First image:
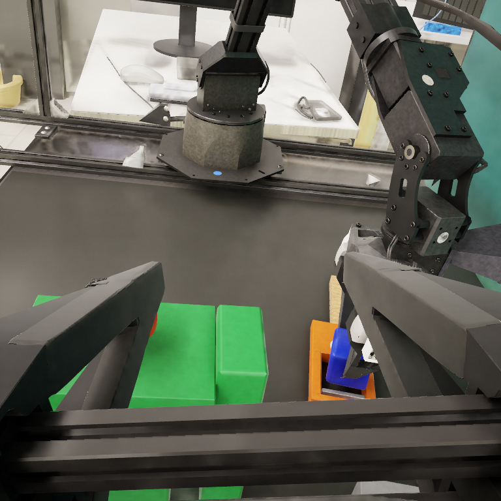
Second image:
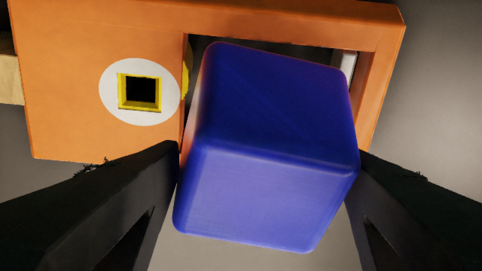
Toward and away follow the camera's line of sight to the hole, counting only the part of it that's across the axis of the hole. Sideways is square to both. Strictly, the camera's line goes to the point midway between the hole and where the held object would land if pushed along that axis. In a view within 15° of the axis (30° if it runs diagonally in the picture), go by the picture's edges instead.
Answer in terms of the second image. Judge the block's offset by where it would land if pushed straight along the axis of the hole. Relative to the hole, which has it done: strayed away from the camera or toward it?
toward

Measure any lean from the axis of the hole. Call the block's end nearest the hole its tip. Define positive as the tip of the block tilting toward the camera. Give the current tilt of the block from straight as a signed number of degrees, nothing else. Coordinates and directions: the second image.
6

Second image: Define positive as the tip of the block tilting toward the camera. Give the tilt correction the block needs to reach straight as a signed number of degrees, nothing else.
-6

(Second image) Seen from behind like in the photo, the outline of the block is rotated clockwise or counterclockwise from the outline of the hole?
clockwise

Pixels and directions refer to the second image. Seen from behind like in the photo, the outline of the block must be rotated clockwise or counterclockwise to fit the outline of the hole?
counterclockwise

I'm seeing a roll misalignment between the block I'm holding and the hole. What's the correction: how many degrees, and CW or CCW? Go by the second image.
8° CCW

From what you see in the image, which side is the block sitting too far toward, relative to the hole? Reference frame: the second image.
The left

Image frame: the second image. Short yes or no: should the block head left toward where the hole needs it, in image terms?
No

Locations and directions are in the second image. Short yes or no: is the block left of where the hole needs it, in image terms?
Yes
